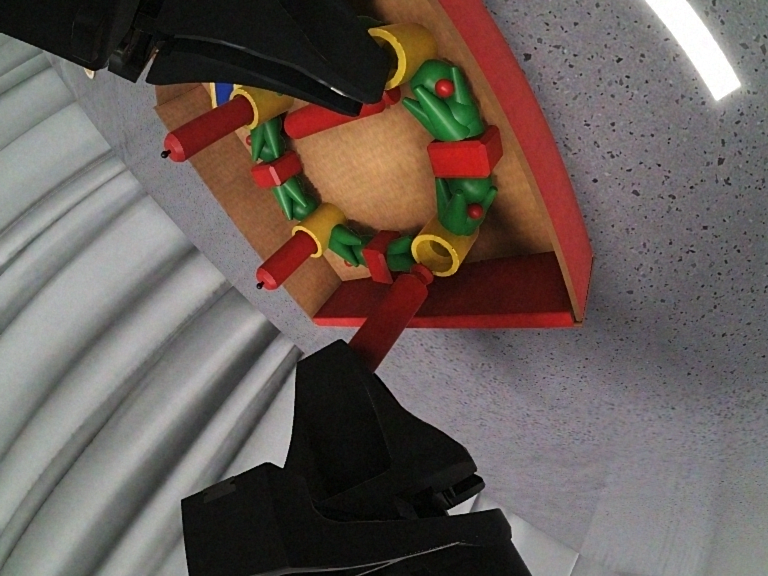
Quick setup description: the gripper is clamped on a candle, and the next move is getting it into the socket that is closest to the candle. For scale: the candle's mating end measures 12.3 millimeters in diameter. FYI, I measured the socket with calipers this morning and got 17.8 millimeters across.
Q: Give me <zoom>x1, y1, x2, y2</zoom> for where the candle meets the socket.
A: <zoom>360, 220, 480, 340</zoom>
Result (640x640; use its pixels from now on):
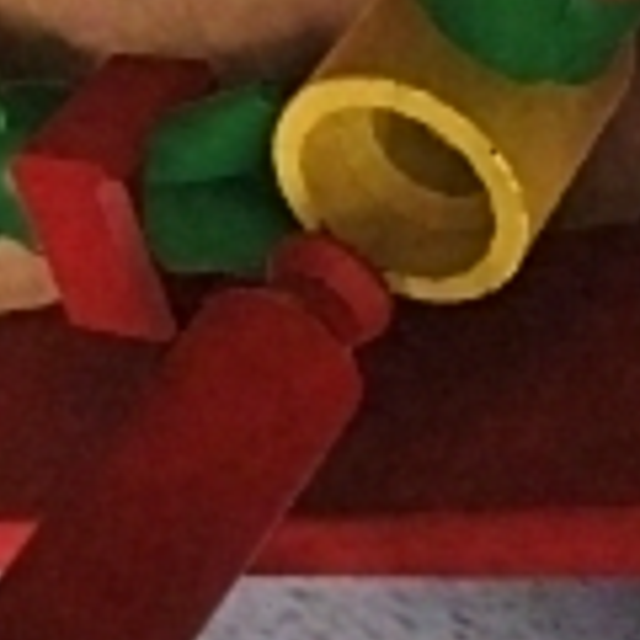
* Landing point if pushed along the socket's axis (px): (345, 266)
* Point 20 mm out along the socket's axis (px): (285, 348)
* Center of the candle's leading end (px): (339, 274)
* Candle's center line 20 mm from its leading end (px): (222, 438)
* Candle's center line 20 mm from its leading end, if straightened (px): (230, 425)
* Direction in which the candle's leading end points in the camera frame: [0.55, -0.71, 0.43]
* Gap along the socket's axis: 1 mm

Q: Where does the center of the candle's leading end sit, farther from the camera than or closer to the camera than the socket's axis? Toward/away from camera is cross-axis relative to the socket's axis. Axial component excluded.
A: Farther

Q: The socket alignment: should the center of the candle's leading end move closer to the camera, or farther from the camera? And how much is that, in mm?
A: 12 mm closer
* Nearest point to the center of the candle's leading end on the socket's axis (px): (389, 203)

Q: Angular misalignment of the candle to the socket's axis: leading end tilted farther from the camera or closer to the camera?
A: Closer

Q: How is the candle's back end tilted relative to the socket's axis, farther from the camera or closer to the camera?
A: Farther
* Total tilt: 8°
